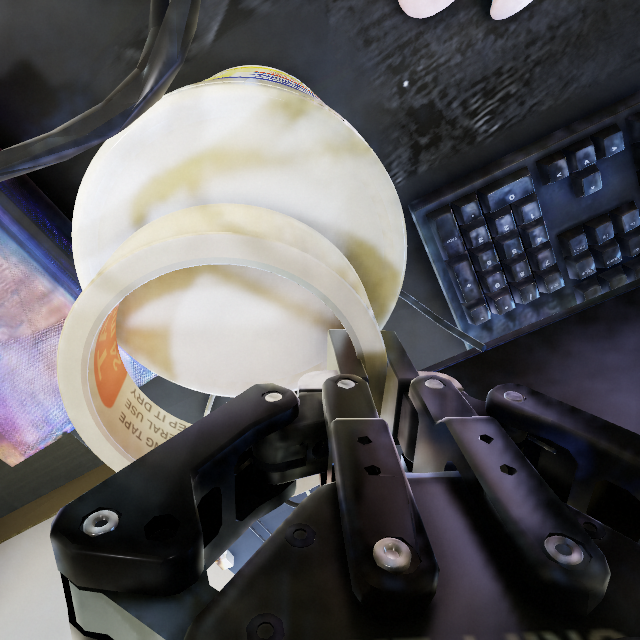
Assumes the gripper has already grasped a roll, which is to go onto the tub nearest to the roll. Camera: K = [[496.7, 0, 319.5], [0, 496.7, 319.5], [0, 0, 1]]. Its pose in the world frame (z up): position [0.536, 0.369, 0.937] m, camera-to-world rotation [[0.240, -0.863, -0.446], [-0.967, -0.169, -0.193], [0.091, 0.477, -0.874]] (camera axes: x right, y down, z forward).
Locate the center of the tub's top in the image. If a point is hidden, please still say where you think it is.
(245, 268)
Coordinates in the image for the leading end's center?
(235, 342)
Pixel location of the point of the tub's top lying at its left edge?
(71, 246)
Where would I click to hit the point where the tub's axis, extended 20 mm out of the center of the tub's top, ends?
(242, 294)
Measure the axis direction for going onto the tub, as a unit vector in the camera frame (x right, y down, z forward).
[-0.09, -0.48, 0.87]
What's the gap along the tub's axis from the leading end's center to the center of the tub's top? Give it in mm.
1.8 mm
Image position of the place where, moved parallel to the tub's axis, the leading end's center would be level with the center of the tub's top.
(235, 339)
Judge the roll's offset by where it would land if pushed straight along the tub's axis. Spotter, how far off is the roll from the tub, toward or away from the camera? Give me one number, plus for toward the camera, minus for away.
-27.1 mm
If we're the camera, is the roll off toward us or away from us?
away from us
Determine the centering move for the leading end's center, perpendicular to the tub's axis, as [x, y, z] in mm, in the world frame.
[27.1, 1.2, 0.0]
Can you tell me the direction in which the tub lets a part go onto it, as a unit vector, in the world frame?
[0.00, 0.00, -1.00]
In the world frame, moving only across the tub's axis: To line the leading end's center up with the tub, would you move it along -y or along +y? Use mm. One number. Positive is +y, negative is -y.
1.2
